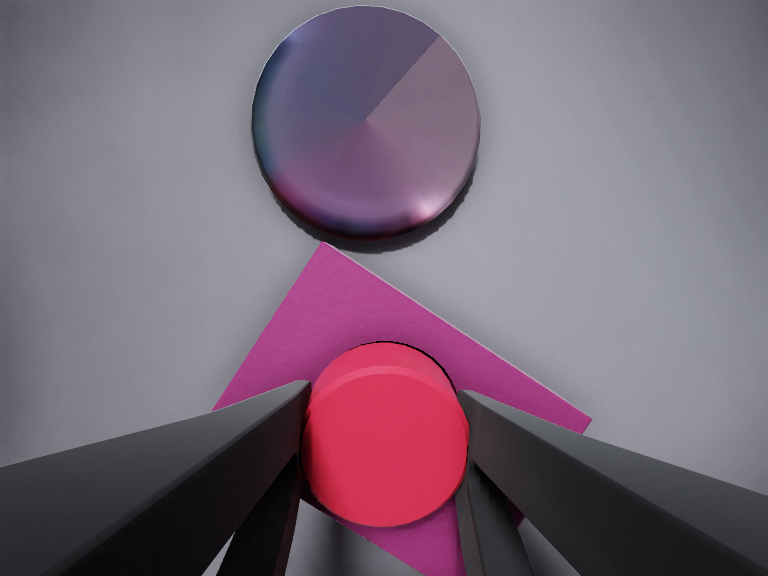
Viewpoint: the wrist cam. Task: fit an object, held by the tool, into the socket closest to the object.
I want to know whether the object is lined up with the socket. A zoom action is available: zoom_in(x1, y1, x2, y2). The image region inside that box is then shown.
zoom_in(220, 286, 510, 576)
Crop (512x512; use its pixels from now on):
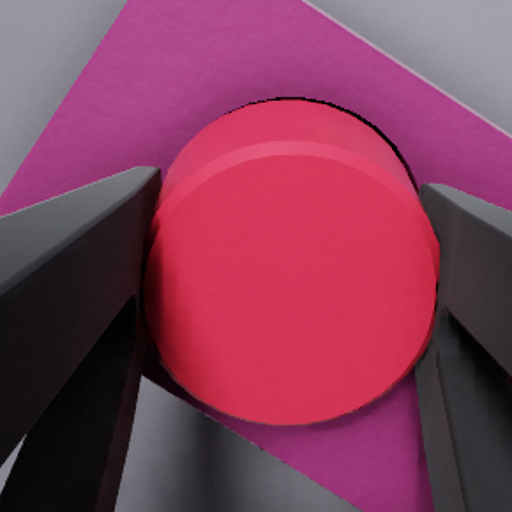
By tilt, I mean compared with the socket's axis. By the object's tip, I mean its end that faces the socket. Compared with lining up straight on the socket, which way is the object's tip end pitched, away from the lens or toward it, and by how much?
Toward the lens, 6°
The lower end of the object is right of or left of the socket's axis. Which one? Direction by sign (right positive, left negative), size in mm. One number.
-0.4
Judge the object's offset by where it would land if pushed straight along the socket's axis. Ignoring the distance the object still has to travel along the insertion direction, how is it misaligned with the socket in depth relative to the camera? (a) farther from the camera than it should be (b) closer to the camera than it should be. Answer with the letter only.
b
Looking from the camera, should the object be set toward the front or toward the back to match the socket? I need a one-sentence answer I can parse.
It should be set toward the back.
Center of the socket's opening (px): (290, 230)
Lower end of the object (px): (286, 226)
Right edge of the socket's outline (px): (424, 220)
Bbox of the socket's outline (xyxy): [155, 97, 424, 360]
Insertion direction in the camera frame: [-0.03, -0.06, 1.00]
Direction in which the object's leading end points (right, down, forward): [-0.03, -0.16, 0.99]
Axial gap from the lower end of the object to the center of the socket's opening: 3.3 mm
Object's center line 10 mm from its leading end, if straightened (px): (289, 262)
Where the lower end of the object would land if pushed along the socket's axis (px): (286, 216)
